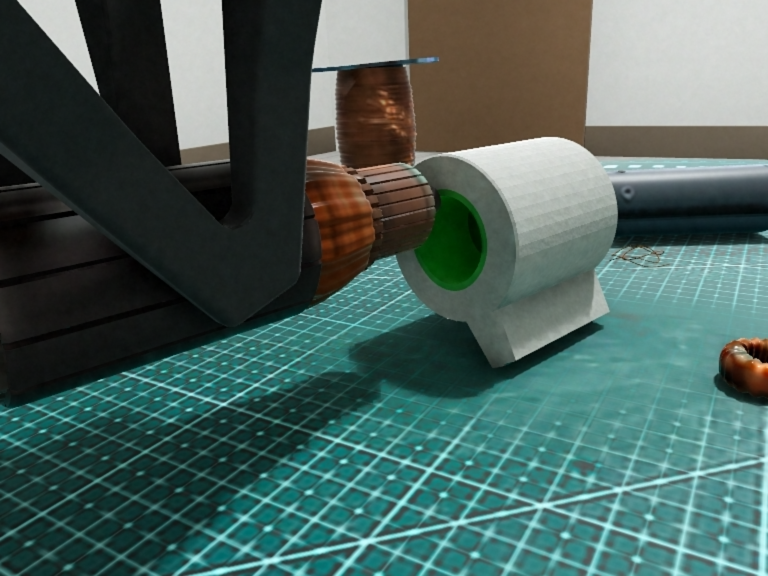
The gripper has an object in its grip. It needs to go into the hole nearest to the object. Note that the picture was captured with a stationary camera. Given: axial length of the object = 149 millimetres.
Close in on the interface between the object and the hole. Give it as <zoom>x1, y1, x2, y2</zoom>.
<zoom>210, 10, 540, 340</zoom>
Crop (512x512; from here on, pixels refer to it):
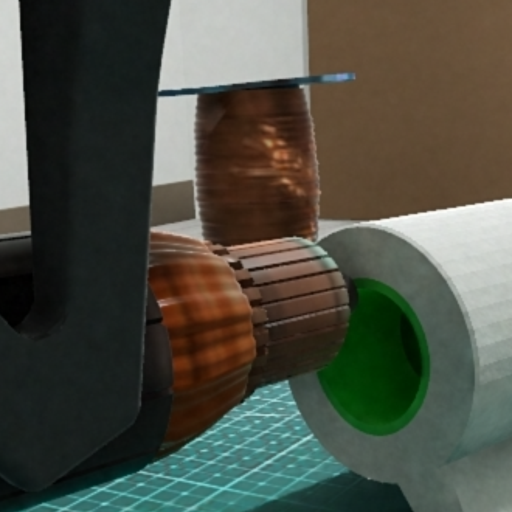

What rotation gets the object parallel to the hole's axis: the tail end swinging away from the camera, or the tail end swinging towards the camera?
Away

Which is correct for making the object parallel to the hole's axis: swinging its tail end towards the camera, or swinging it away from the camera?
Away

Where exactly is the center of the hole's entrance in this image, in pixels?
(368, 358)

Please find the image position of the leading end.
(343, 294)

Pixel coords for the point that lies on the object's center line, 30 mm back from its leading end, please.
(184, 332)

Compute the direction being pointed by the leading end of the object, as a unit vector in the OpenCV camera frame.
[0.72, -0.25, 0.64]

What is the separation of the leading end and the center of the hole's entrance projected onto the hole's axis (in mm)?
1.5 mm

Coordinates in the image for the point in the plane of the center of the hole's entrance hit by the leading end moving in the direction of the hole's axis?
(350, 293)

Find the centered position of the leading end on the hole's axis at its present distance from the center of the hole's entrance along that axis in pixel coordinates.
(361, 360)
